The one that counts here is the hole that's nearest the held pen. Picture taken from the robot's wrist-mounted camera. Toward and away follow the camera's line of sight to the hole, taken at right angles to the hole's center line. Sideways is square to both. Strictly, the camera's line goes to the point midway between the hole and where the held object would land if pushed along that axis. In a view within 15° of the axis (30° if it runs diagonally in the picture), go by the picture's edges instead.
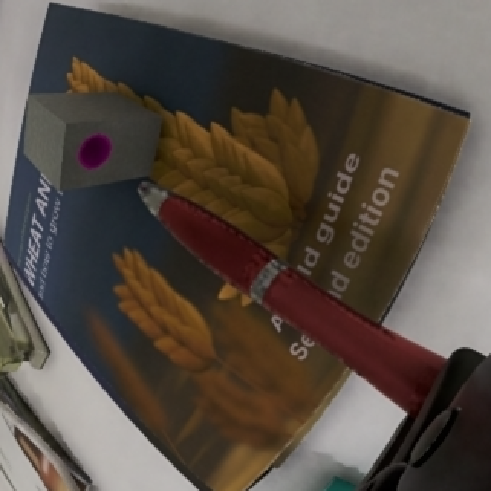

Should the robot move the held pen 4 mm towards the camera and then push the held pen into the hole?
No. Swing the held pen's back end 3.6° away from the camera, pivoting on its leading end. Then make that move, and push it straight in.
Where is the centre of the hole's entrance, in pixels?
(95, 151)
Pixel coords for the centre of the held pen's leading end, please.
(142, 187)
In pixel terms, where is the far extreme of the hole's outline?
(104, 159)
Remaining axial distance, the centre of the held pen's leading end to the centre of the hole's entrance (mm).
25 mm
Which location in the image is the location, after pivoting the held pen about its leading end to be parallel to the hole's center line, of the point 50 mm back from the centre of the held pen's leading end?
(262, 274)
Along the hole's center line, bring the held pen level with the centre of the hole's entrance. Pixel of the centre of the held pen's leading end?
(101, 156)
